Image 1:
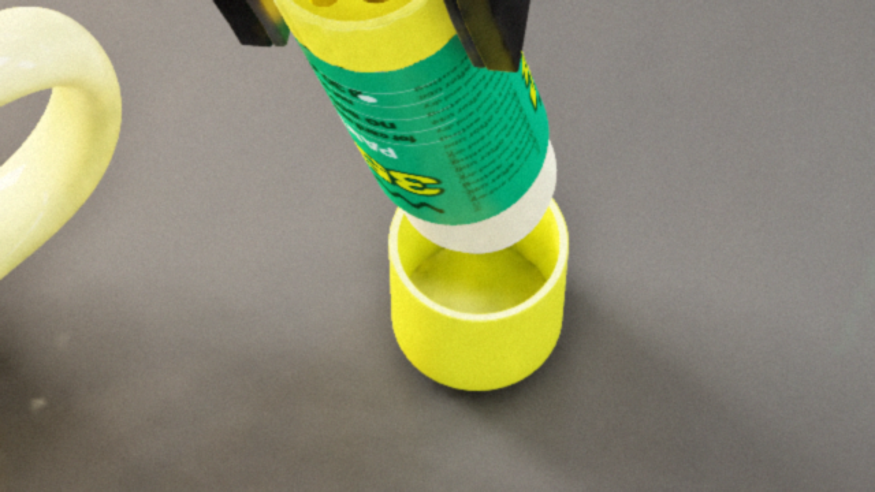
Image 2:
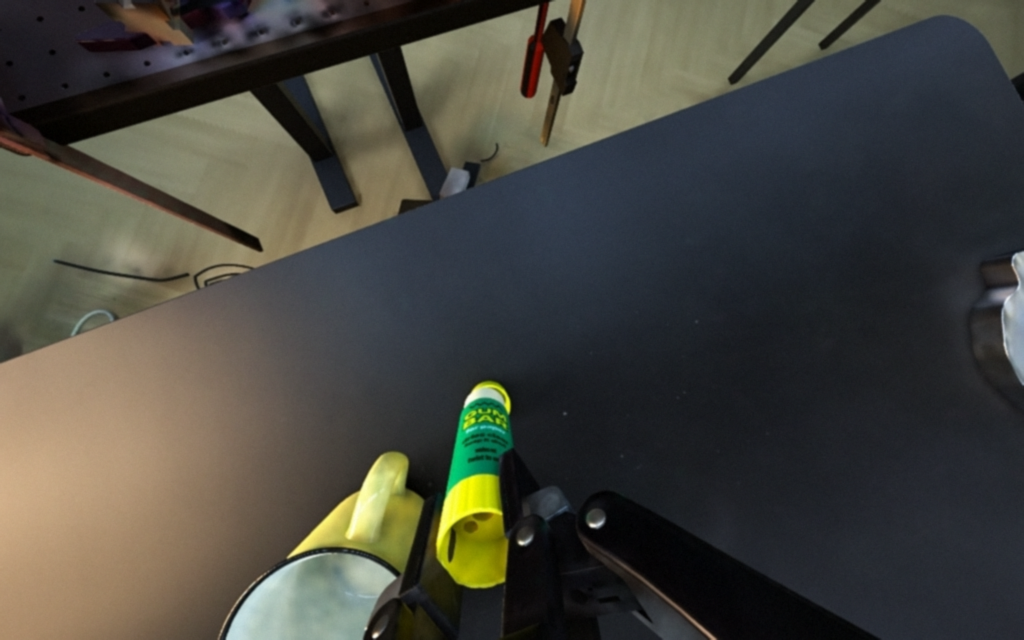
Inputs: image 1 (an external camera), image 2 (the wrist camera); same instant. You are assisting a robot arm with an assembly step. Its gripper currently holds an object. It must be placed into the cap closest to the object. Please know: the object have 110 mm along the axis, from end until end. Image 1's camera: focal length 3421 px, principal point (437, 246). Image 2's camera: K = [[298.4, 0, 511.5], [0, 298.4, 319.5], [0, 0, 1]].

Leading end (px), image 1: (480, 184)
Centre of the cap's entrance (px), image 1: (478, 241)
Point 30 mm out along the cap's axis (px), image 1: (480, 154)
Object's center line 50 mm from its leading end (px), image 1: (430, 81)
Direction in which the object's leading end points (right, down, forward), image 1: [0.17, 0.30, 0.94]
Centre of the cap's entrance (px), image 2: (489, 406)
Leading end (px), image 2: (485, 404)
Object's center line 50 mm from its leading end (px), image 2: (484, 444)
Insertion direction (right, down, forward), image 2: [-0.09, 0.09, 0.99]
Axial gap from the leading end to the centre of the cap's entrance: 11.2 mm
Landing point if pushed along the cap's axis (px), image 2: (485, 401)
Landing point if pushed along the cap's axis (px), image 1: (480, 216)
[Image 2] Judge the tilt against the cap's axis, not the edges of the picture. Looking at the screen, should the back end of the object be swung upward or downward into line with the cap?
upward
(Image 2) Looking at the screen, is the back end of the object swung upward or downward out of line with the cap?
downward
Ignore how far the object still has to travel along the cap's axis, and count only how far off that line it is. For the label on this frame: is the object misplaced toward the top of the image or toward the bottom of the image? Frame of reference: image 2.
Top
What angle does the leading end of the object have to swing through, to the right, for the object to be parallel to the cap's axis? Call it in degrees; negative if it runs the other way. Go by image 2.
0
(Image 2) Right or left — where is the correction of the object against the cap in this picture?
Right
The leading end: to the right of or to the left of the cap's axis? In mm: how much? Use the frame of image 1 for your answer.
Right, 0.2 mm
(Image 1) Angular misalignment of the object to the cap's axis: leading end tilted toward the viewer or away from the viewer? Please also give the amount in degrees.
Away, 10°
